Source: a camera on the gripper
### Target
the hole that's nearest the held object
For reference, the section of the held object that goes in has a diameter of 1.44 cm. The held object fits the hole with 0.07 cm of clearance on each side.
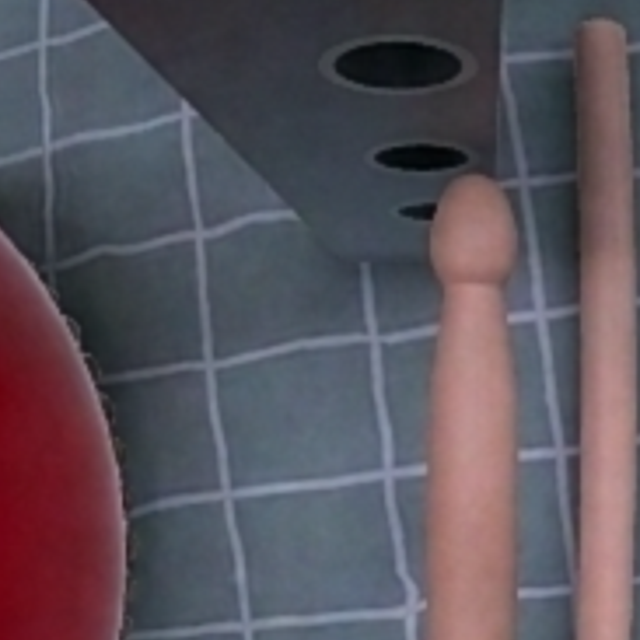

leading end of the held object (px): [473, 175]
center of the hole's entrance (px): [421, 158]
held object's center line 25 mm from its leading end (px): [473, 326]
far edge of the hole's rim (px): [422, 171]
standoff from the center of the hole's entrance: 4 mm
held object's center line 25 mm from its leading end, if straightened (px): [473, 325]
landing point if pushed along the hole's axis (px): [473, 154]
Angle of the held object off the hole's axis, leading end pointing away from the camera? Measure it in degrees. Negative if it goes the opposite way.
-2
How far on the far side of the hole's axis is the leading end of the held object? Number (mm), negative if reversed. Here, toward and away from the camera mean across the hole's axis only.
-2
